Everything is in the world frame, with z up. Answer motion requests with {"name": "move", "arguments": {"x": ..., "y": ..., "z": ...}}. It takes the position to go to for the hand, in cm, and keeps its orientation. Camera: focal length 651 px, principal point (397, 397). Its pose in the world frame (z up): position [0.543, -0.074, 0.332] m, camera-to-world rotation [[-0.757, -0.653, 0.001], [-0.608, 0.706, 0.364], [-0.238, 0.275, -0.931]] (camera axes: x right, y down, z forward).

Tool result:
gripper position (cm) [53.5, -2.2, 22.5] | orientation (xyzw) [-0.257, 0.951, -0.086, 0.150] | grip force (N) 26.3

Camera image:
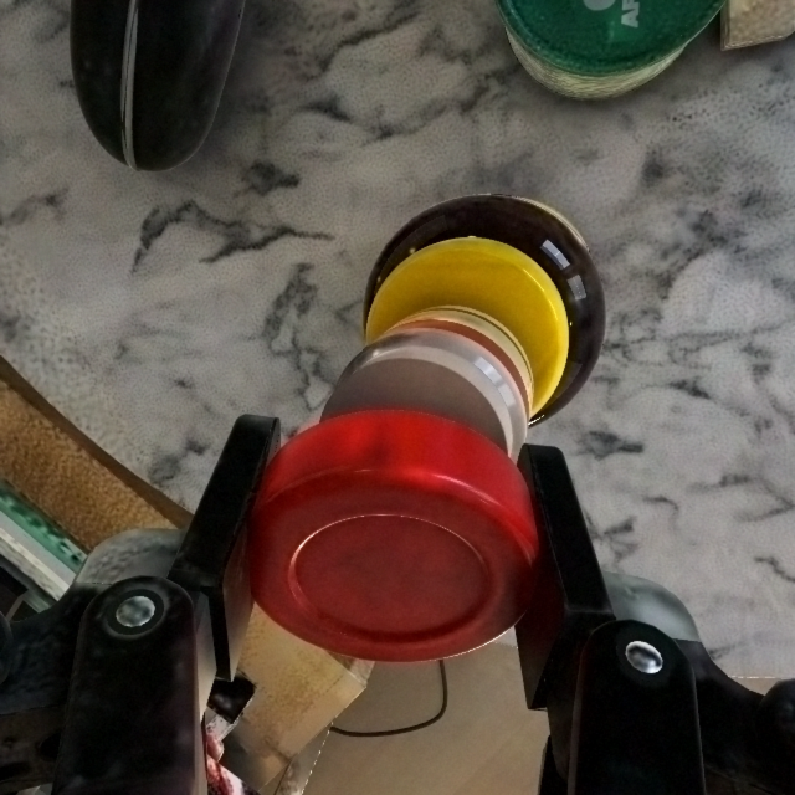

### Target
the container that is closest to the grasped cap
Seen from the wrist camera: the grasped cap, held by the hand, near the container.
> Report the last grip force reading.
26.3 N
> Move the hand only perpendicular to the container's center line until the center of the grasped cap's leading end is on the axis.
{"name": "move", "arguments": {"x": 53.8, "y": -2.0, "z": 22.5}}
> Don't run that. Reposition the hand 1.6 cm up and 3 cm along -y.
{"name": "move", "arguments": {"x": 53.5, "y": -5.2, "z": 24.1}}
